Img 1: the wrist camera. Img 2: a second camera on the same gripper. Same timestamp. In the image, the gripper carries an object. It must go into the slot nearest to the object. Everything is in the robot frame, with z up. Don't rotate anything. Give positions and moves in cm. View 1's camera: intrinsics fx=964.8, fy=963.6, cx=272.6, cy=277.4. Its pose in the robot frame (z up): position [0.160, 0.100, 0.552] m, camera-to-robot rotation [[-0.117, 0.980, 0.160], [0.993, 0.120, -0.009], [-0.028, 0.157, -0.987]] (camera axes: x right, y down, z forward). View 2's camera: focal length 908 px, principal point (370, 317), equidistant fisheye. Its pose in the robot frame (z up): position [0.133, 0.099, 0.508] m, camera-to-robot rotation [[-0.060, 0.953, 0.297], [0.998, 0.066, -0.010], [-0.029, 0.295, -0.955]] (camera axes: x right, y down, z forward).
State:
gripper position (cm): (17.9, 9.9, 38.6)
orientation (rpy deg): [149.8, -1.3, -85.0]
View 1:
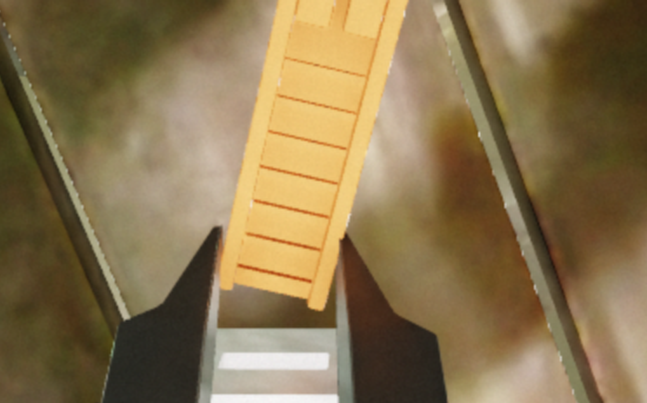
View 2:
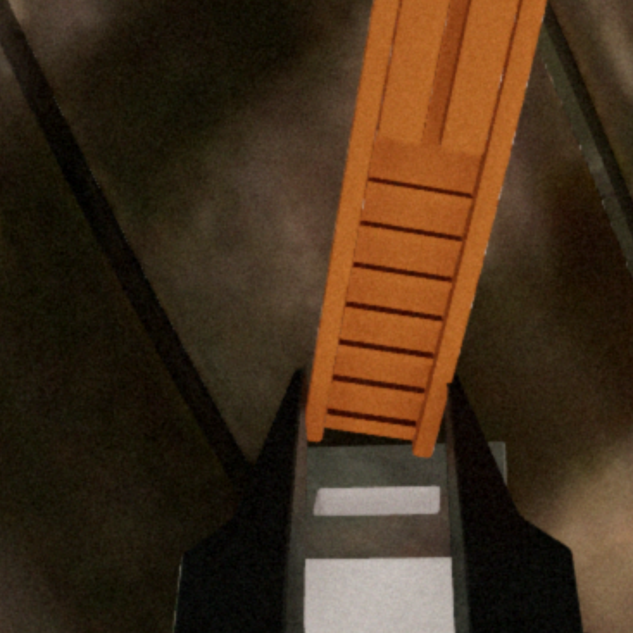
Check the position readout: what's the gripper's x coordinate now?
17.9
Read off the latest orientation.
[149.8, -1.3, -85.0]
